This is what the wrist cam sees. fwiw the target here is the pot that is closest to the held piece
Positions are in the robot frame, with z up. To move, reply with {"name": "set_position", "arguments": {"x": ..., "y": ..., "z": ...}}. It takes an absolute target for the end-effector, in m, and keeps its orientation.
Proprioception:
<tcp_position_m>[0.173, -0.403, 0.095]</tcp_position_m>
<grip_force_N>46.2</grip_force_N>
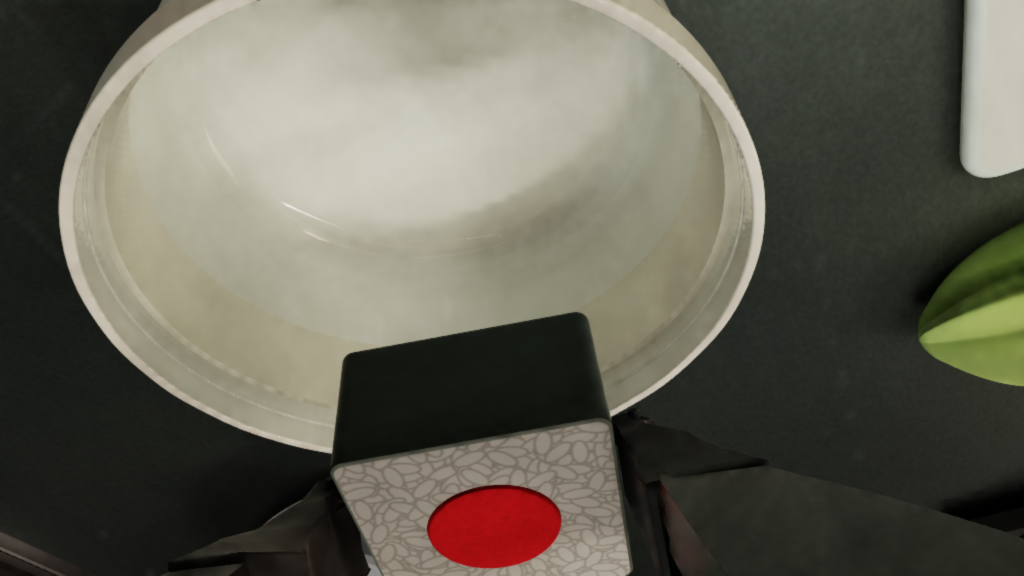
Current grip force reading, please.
46.2 N

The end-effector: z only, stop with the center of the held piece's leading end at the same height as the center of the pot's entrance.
{"name": "set_position", "arguments": {"x": 0.173, "y": -0.403, "z": 0.072}}

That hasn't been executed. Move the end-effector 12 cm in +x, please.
{"name": "set_position", "arguments": {"x": 0.293, "y": -0.403, "z": 0.095}}
